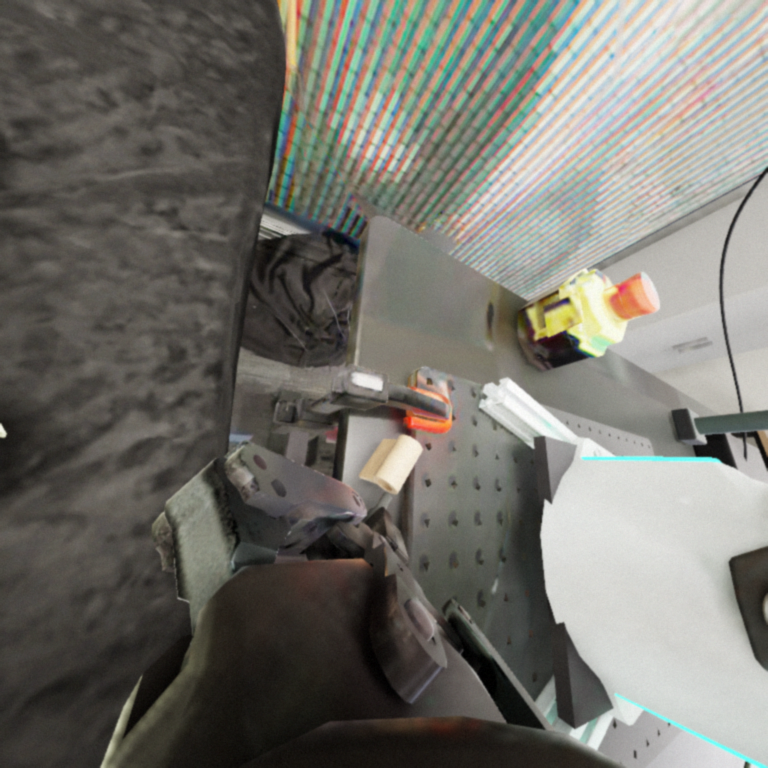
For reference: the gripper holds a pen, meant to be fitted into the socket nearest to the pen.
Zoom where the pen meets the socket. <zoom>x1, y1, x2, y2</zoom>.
<zoom>350, 440, 450, 540</zoom>
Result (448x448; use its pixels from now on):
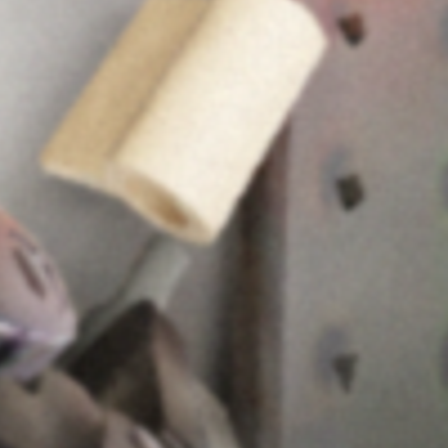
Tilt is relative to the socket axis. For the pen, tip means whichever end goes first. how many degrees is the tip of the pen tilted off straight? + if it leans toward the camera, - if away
-5.7°
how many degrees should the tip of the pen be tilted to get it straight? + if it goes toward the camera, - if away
+5.7°
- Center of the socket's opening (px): [156, 203]
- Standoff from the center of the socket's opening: 3 mm
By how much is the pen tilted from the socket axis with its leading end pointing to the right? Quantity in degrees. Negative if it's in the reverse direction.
-0.6
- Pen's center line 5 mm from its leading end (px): [149, 280]
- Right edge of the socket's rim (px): [188, 225]
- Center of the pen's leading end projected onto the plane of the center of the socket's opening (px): [181, 225]
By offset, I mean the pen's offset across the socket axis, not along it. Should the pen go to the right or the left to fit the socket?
It should go to the left.
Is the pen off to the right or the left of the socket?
It's off to the right.
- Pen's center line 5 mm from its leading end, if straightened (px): [148, 280]
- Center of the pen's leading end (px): [168, 247]
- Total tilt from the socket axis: 5.7 degrees
